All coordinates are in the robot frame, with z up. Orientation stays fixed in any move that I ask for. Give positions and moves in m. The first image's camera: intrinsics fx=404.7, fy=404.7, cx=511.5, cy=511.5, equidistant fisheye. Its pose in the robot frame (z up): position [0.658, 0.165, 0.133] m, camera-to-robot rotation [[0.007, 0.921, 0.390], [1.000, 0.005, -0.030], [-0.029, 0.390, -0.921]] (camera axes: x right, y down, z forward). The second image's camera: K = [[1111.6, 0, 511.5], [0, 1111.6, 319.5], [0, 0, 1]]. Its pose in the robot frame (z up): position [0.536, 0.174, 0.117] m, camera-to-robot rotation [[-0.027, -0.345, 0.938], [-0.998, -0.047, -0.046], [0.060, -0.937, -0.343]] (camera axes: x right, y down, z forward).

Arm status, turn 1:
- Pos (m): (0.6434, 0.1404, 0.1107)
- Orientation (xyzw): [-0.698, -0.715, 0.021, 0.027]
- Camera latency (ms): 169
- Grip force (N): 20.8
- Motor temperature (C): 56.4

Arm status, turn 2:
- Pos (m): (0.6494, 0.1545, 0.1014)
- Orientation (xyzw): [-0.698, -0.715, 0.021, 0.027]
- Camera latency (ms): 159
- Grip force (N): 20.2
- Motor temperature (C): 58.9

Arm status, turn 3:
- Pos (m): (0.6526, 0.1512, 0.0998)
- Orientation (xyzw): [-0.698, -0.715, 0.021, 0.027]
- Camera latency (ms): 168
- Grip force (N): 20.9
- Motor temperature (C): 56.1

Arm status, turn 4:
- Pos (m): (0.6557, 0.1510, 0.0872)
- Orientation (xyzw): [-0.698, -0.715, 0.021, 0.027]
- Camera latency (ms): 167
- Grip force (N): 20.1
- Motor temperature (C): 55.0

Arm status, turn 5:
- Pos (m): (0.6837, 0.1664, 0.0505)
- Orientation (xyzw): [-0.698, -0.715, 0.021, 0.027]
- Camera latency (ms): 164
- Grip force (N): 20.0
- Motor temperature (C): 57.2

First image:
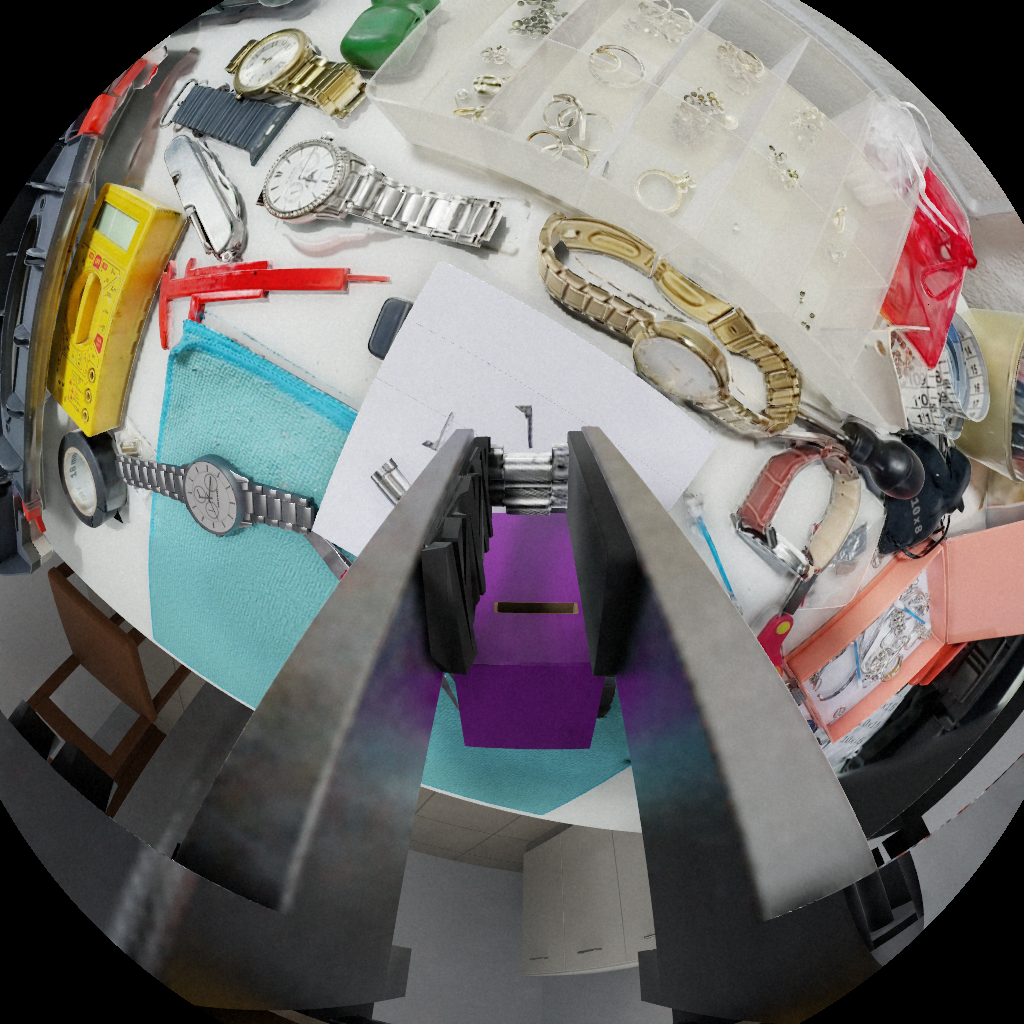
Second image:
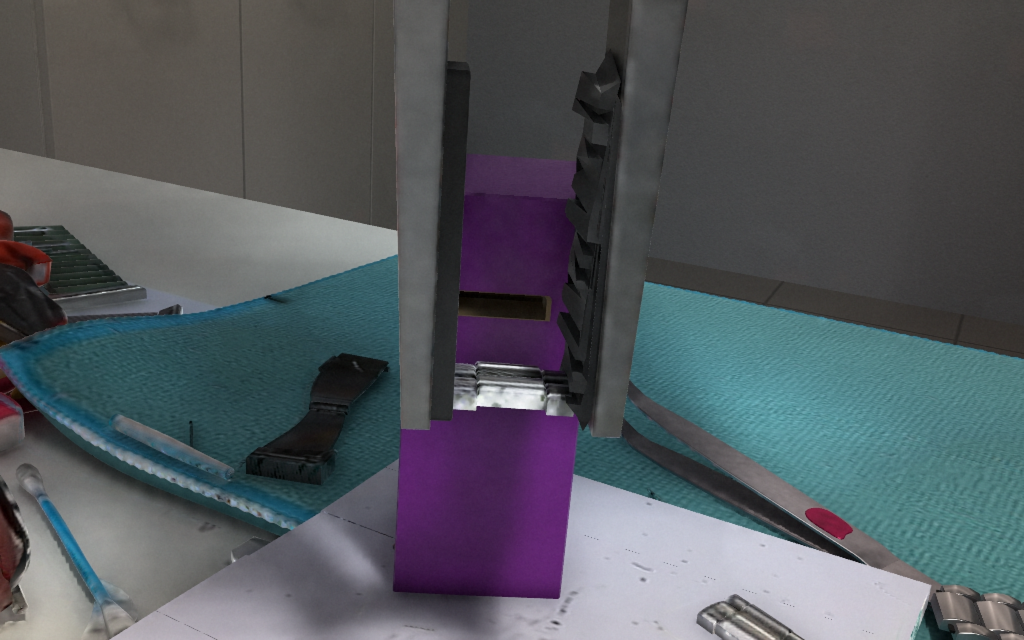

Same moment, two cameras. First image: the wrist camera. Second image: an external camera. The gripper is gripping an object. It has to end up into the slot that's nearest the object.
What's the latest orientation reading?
[-0.698, -0.715, 0.021, 0.027]
